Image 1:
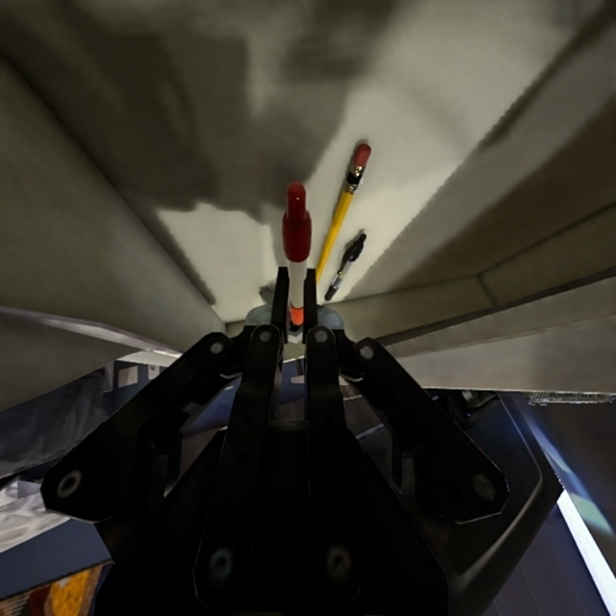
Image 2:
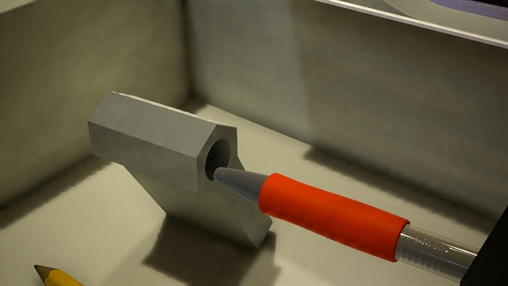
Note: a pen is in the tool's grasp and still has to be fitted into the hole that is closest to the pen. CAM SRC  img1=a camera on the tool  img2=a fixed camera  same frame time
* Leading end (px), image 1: (298, 323)
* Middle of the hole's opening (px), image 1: (293, 325)
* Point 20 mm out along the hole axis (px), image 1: (293, 320)
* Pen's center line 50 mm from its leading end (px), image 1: (298, 305)
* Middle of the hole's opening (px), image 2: (218, 159)
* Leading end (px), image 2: (217, 173)
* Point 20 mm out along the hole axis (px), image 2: (277, 179)
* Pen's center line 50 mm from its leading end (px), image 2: (381, 233)
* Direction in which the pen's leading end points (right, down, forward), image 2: [-0.84, -0.28, 0.46]
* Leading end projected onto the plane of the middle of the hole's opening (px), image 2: (209, 170)
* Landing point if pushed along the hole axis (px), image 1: (298, 323)
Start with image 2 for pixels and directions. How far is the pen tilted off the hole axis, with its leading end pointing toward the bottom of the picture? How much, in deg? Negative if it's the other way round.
-1
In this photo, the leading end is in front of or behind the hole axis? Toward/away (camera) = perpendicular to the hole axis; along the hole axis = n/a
In front
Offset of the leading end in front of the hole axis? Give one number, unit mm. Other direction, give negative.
3
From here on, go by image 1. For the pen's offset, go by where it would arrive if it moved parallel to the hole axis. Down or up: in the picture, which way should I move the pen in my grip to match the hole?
down
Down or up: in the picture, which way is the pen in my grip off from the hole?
up
